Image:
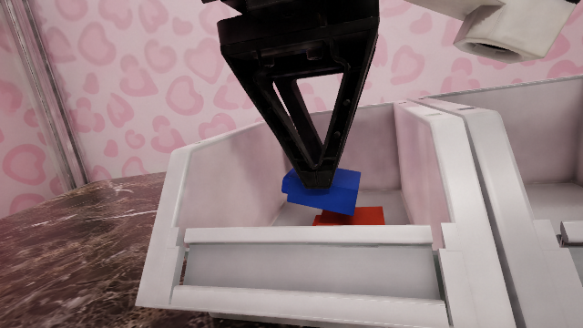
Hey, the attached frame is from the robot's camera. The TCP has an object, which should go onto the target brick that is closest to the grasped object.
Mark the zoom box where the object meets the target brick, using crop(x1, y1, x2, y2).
crop(230, 120, 420, 310)
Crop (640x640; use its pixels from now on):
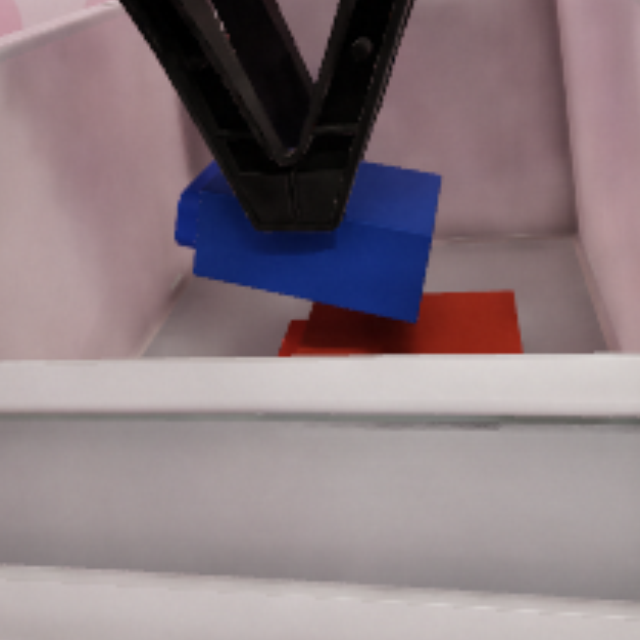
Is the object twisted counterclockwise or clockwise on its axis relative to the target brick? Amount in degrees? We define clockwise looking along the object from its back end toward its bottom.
Clockwise, 2 degrees
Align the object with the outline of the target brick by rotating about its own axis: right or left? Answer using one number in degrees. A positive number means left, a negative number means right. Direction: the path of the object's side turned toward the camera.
-2
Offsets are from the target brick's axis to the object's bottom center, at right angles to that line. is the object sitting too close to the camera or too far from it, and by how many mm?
too far from the camera, 3.7 mm
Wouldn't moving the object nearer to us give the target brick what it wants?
Yes
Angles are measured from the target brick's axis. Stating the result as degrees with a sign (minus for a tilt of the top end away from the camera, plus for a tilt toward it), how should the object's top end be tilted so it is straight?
-3°
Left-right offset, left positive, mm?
14.7 mm
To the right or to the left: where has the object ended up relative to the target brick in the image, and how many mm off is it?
To the left, 14.7 mm
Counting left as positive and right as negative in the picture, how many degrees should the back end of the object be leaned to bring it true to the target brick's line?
14°
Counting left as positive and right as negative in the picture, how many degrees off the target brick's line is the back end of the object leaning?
-14°
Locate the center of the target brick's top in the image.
(407, 330)
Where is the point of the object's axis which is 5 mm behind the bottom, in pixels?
(320, 237)
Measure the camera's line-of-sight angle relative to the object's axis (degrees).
66 degrees
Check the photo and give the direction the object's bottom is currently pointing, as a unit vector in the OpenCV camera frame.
[-0.09, 0.95, 0.31]
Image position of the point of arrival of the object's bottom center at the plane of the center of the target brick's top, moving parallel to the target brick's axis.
(325, 327)
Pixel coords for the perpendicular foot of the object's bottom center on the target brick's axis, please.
(400, 262)
